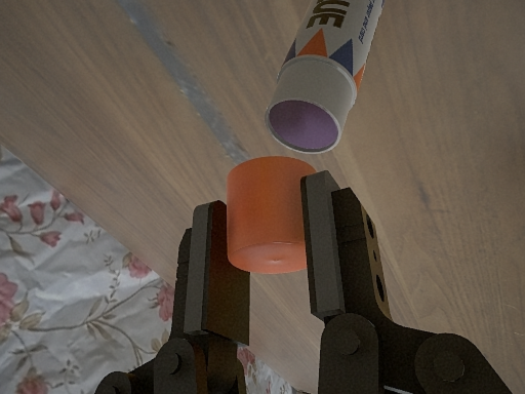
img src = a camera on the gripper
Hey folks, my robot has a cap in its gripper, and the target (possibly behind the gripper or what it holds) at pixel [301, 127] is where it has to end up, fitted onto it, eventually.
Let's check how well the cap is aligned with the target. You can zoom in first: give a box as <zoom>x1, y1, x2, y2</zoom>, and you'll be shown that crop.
<zoom>160, 100, 440, 380</zoom>
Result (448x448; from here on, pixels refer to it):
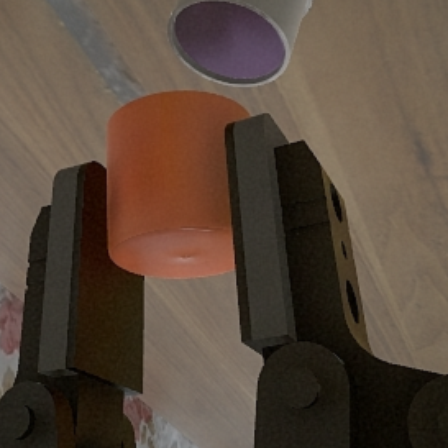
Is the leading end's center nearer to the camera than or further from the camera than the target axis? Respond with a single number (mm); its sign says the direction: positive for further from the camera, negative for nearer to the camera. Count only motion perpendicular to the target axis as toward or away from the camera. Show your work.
Leading end at x=179, y=129, target at x=227, y=45
Gap along the axis ≈ 19.8 mm
Pushed straight on, it lands at x=208, y=51
Its miss has a component of 12.3 px further from the camera
Scale that way ≈ 3.31 px/mm
Offset = 12.3 / 3.31 = 3.7 mm
Answer: 3.7
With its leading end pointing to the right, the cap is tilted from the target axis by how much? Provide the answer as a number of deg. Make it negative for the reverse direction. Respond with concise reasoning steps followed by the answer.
Leading end at x=179, y=129
20 mm back along its center line: x=184, y=230
If it were straight, that would be at x=144, y=220
The difference has a component of 40.9 px to the right
At about 5.81 px/mm, that's 40.9 / 5.81 = 7.0 mm
Its back end leans asin(7.0 / 20) = 20° that way, so its leading end points to the left
Answer: -20
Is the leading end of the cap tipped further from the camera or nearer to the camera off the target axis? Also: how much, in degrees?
2° nearer
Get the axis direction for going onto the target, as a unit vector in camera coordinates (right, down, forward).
[0.31, -0.80, 0.51]
